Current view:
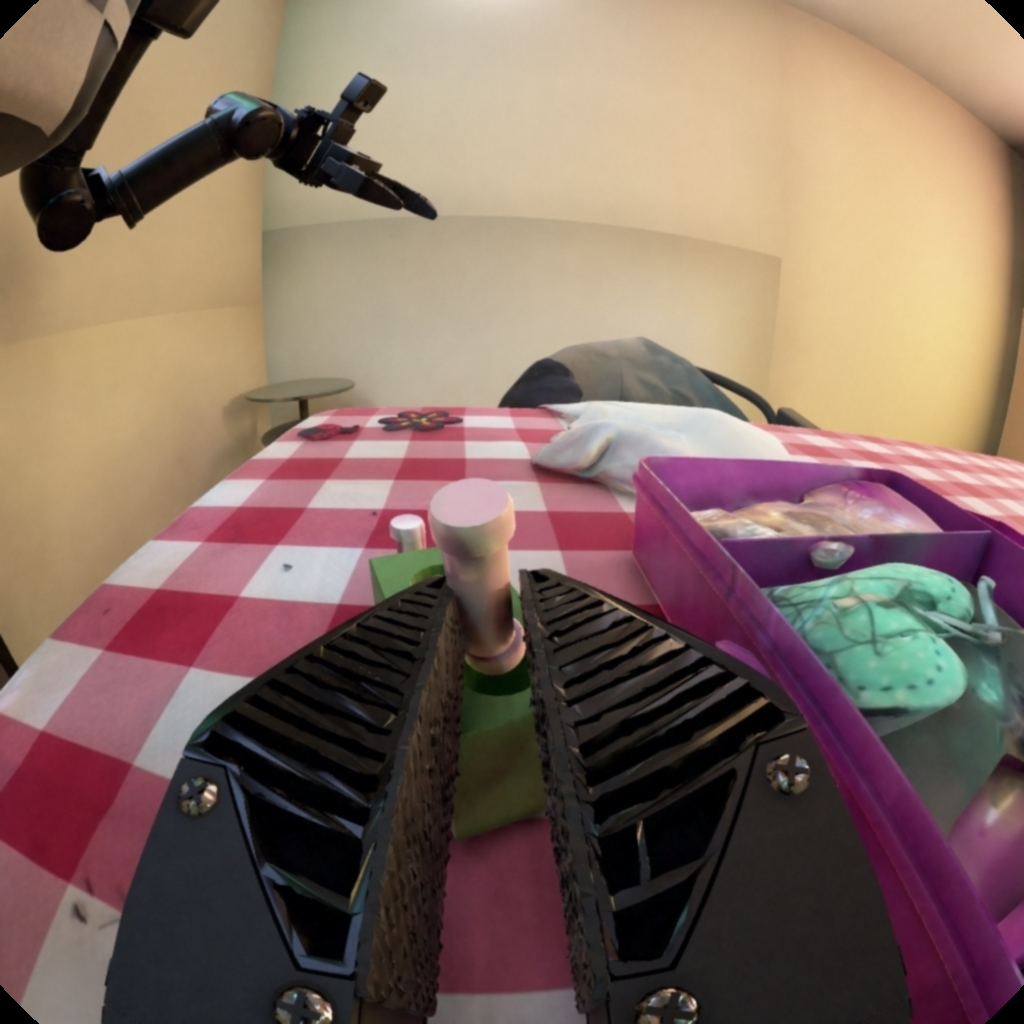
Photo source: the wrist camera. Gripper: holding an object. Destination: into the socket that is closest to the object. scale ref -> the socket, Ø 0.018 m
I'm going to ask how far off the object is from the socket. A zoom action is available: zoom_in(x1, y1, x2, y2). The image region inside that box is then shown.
zoom_in(310, 440, 660, 790)
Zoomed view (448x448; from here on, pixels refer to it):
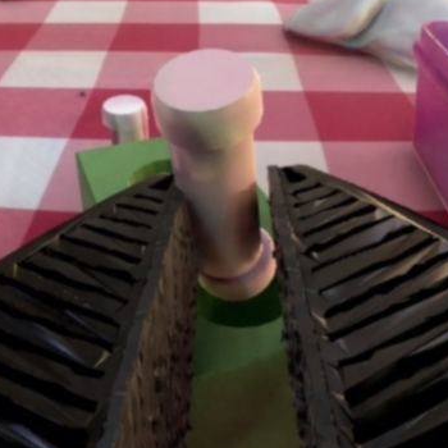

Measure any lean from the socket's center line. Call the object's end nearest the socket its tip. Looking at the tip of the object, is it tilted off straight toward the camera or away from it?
Away

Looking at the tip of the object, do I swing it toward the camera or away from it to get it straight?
Toward

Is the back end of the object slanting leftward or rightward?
It slants leftward.

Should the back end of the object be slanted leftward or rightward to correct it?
It should be slanted rightward.

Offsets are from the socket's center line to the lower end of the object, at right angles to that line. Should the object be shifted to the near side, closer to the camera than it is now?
Yes

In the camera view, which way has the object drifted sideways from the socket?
To the left
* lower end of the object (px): [236, 271]
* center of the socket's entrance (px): [241, 287]
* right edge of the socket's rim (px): [298, 288]
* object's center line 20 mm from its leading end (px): [223, 189]
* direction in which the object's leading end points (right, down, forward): [0.06, 0.76, 0.64]
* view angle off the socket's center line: 47°
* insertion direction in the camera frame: [-0.03, 0.91, 0.42]
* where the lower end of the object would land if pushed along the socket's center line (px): [236, 280]
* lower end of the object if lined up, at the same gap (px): [241, 277]
